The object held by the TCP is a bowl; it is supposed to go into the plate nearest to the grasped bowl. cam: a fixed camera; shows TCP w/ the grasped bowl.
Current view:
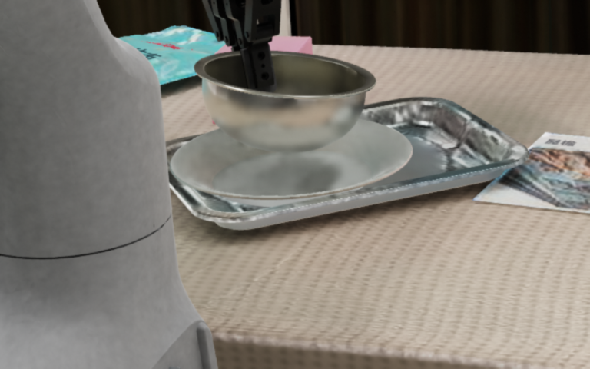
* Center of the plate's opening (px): x=290, y=153
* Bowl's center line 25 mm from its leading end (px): x=282, y=108
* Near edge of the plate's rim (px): x=293, y=194
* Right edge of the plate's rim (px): x=406, y=145
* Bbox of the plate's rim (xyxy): [177, 116, 406, 194]
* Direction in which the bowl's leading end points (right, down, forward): [-0.08, 0.95, 0.29]
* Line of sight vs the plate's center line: 71°
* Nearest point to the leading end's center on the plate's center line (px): x=289, y=140
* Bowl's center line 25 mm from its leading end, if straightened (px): x=277, y=109
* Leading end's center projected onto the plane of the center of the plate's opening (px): x=280, y=153

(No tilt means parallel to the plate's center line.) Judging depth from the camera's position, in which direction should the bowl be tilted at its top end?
Toward the camera's position

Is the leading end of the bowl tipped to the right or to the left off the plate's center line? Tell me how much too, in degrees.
9° left

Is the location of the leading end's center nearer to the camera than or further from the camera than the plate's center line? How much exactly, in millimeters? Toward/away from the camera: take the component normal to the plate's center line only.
Hard to tell from this view: probably between 2 mm nearer and 8 mm further. A closer look or another angle would help.
